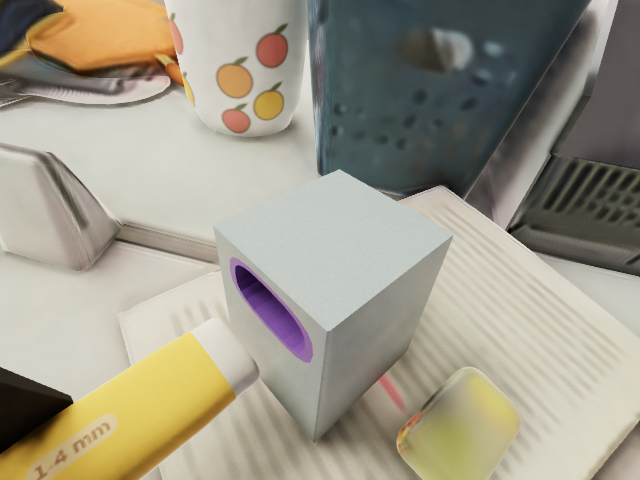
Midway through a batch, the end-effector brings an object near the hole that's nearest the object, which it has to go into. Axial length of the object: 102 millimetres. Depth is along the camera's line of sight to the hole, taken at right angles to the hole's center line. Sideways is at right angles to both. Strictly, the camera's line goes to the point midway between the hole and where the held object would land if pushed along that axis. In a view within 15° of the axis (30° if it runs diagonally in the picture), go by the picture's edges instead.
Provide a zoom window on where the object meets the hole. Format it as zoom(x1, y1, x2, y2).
zoom(40, 130, 390, 480)
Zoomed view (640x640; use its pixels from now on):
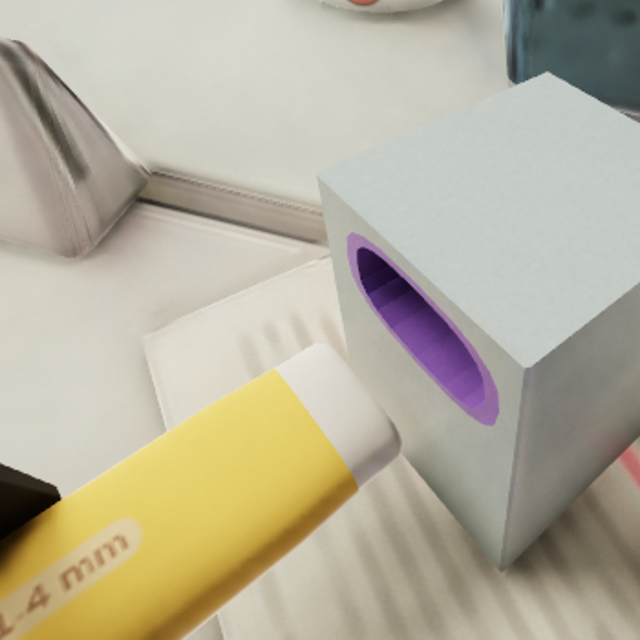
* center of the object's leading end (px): [362, 392]
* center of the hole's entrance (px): [415, 325]
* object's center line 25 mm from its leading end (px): [225, 491]
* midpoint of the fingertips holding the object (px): [73, 611]
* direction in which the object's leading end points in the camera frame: [0.73, -0.46, 0.50]
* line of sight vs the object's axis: 80°
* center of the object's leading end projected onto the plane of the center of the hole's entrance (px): [398, 368]
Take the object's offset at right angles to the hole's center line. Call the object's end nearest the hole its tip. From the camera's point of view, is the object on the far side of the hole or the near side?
The far side
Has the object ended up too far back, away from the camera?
Yes
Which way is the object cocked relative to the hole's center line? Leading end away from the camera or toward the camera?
toward
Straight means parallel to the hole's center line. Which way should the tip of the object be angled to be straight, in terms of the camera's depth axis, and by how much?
Away from the camera, 4°
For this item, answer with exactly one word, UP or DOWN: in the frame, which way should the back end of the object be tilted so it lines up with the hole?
UP
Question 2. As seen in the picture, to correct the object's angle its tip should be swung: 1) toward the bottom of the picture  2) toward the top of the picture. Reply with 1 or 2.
1
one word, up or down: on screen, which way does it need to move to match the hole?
up
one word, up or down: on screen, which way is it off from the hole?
down
